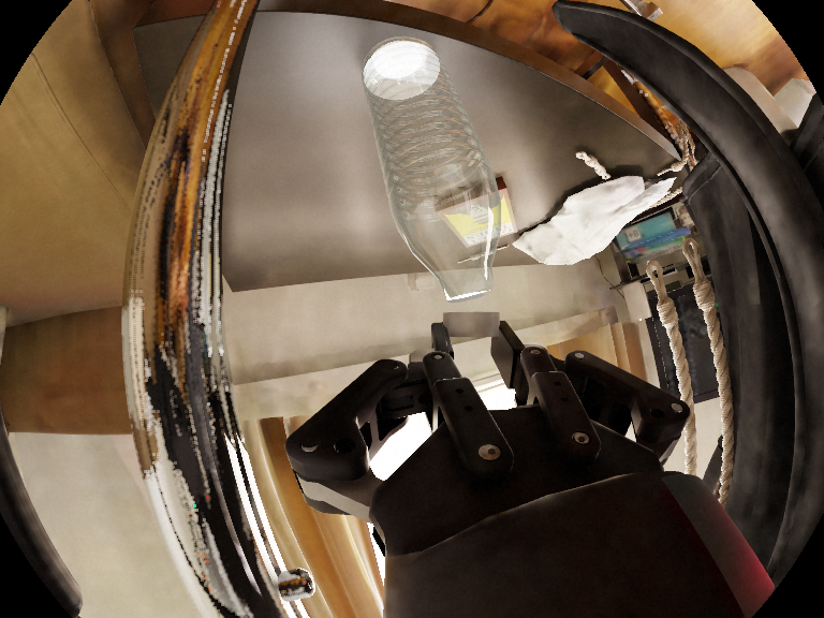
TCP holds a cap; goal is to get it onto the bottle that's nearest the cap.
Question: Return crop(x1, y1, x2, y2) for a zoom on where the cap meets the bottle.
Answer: crop(430, 270, 540, 380)
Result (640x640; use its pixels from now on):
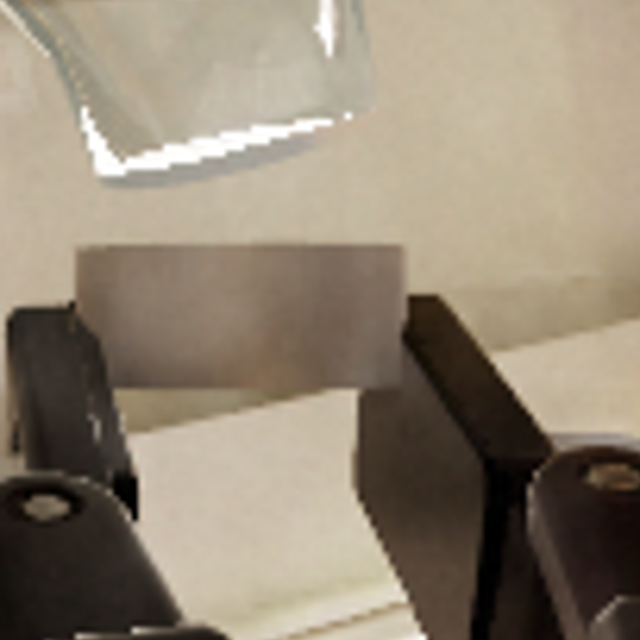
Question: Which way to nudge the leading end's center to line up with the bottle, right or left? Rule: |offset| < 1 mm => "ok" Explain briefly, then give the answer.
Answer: Leading end at (239, 248), bottle at (240, 147)
Gap along the axis ≈ 7.5 mm
Pushed straight on, it lands at (219, 167)
Its miss has a component of 25.2 px left
Scale that way ≈ 11.36 px/mm
Offset = 25.2 / 11.36 = 2.2 mm
=> Right
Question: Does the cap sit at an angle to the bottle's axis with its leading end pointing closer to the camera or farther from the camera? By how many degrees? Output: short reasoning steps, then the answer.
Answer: If it were straight, the cap would be seen about 83° from end-on
It's seen about 88° from end-on
Its back end leans 88 - 83 = 5° farther from the camera, so its leading end points closer to the camera
=> Closer, 5°
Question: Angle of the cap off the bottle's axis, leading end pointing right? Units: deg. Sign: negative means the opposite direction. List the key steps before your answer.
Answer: Leading end at (239, 248)
10 mm back along its center line: (240, 360)
If it were straight, that would be at (266, 357)
The difference has a component of 27.1 px left
At about 11.27 px/mm, that's 27.1 / 11.27 = 2.4 mm
Its back end leans asin(2.4 / 10) = 14° that way, so its leading end points right
=> 14
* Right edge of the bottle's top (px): (382, 110)
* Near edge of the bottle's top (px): (233, 119)
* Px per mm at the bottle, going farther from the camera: 2.1
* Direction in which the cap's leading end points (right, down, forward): [0.00, -1.00, 0.04]
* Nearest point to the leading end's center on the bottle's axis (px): (261, 232)
